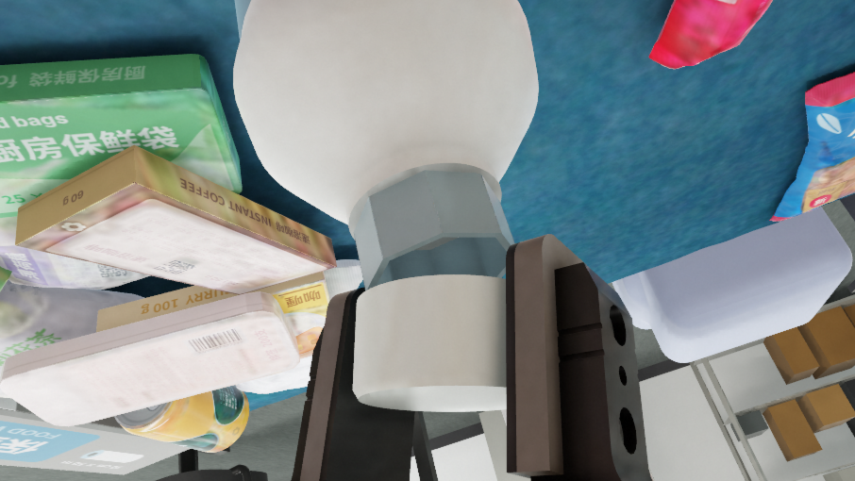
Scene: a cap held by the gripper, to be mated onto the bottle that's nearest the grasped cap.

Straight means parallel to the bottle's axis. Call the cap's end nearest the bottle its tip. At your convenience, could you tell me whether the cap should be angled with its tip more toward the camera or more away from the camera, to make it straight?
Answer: Away
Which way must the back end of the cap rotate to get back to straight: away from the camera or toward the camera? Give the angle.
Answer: Toward the camera, 7°
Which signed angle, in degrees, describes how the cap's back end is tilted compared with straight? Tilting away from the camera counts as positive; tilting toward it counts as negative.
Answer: +7°
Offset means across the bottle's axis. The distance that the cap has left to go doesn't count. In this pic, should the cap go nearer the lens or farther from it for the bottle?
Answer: Nearer
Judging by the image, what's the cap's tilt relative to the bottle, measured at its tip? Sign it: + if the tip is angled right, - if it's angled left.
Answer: 15°
